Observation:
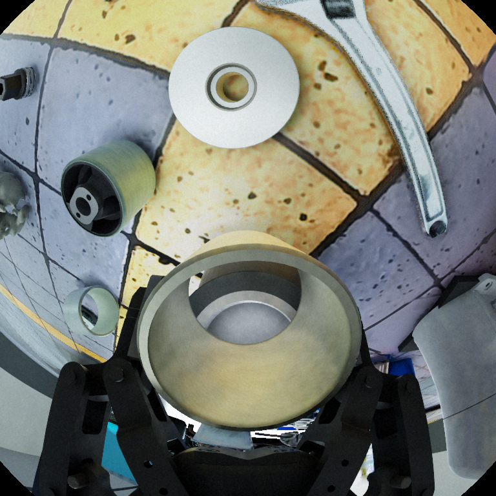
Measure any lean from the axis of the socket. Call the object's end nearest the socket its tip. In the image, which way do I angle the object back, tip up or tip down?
Tip down
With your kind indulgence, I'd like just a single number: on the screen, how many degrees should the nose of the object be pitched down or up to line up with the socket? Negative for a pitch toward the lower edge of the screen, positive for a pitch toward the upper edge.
-26.2°
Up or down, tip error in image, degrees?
Up 26.2°
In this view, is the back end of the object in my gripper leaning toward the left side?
No
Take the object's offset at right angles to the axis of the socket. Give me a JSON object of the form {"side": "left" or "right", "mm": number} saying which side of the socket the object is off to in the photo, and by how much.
{"side": "right", "mm": 1}
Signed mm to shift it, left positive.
1 mm
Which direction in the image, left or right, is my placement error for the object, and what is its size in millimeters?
Right, 1 mm
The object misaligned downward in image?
No
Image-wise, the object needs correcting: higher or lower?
Lower
